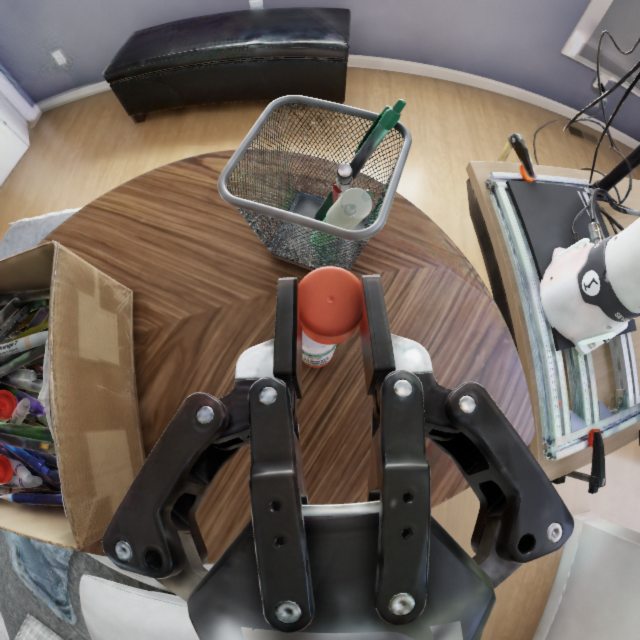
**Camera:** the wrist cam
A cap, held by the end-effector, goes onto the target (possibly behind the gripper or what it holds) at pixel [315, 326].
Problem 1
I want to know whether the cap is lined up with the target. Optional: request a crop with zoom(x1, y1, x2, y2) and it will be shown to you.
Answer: zoom(270, 260, 390, 380)
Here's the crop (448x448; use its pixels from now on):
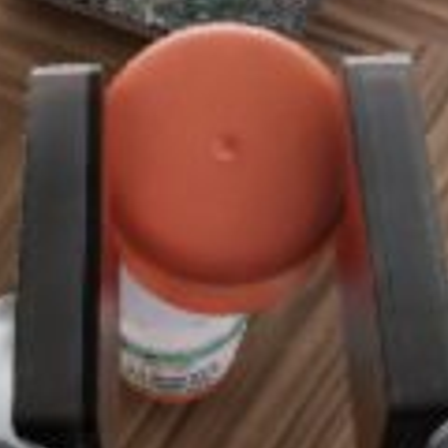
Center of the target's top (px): (170, 246)
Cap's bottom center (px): (220, 199)
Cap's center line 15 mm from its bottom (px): (224, 164)
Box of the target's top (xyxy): [83, 163, 256, 332]
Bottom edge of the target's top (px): (170, 333)
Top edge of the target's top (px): (170, 162)
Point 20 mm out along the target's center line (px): (169, 211)
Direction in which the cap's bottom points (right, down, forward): [0.00, 0.21, 0.98]
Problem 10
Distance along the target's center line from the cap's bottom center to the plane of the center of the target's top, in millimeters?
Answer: Hard to tell when looking along the axis: about 22 to 39 mm. A side view would help.
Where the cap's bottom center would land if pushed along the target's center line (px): (213, 253)
